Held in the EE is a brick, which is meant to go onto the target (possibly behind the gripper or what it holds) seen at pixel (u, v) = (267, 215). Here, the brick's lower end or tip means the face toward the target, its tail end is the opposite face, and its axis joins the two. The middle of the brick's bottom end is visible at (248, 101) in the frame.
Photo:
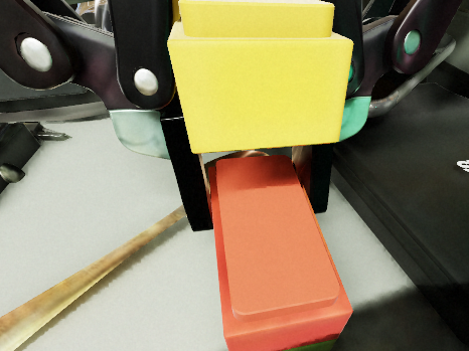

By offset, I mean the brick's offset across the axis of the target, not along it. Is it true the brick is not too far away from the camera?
No
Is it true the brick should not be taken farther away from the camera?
Yes
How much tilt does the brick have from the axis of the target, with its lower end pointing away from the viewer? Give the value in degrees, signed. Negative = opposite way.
-8.1
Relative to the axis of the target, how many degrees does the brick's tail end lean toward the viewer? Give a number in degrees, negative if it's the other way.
-8.1
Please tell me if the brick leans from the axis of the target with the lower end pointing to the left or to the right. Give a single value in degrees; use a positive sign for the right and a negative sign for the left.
1.8
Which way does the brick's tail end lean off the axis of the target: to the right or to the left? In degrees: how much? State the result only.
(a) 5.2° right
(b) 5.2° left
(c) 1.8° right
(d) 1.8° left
d
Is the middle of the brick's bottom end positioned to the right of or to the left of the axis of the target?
Left
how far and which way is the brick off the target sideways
5.0 mm left
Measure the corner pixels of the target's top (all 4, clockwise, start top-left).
(213, 158), (290, 153), (346, 296), (230, 317)
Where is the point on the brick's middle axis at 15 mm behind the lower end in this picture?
(244, 38)
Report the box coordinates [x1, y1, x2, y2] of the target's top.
[213, 153, 346, 317]
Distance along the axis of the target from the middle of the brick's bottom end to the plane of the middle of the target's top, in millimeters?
20.1 mm
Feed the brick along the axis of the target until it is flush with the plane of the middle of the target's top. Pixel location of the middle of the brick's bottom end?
(251, 159)
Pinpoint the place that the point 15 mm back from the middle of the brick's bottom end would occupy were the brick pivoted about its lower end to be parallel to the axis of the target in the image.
(246, 40)
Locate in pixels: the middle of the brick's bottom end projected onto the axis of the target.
(269, 155)
